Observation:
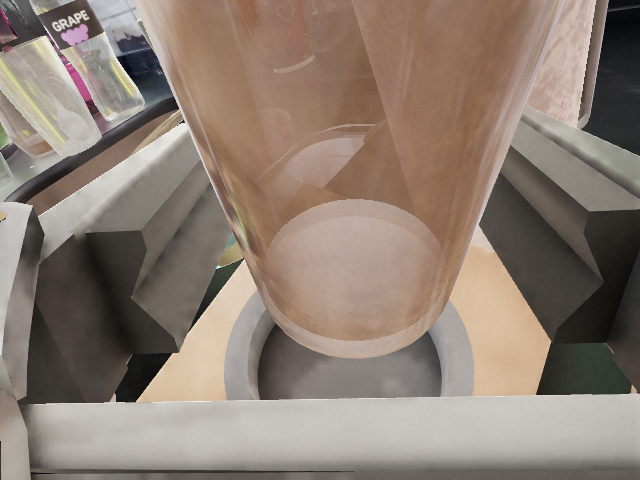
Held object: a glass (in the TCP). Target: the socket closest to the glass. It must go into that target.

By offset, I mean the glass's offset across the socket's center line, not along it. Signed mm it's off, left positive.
-4.2 mm
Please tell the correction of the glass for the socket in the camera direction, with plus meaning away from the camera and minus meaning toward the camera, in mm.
-17.9 mm
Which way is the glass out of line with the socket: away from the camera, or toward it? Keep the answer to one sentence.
It is out of line away from the camera.
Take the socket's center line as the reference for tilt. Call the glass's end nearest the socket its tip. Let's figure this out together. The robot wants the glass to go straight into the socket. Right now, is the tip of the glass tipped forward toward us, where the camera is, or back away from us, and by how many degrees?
Forward toward us, 7 degrees.
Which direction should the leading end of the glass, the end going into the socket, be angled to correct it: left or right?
right
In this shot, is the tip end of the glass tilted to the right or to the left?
It's tilted to the left.
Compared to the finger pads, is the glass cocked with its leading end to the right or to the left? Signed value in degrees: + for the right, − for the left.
0
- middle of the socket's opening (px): [345, 352]
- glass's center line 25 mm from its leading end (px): [352, 211]
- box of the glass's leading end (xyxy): [263, 212, 446, 360]
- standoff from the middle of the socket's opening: 10.4 mm
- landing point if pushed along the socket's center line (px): [354, 293]
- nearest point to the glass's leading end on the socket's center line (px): [343, 338]
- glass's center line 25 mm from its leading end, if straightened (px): [349, 221]
